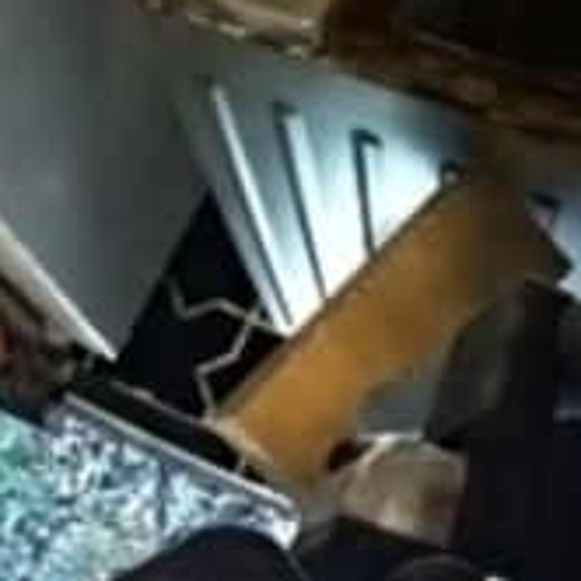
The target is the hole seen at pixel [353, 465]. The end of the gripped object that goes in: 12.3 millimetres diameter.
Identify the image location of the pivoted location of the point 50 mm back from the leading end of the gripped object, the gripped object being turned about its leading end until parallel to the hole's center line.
[491, 406]
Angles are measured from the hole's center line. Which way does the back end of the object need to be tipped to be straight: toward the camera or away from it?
The back end needs to be tipped away from the camera.
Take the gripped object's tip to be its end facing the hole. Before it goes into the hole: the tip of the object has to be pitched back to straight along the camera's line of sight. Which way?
Toward the lens
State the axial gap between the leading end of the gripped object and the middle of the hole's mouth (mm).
33.3 mm
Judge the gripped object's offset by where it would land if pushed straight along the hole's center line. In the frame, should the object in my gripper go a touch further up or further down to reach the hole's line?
down
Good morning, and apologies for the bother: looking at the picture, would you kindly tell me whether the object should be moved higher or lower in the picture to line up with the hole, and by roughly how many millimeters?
Lower, by 10.7 mm
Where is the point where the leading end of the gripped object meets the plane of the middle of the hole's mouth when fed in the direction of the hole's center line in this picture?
[318, 422]
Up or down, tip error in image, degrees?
Down 3°
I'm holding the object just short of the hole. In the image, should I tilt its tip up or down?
Up
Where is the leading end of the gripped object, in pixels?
[370, 418]
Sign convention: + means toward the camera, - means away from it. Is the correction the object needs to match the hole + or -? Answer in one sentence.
The correction is -.
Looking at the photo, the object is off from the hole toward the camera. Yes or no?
Yes
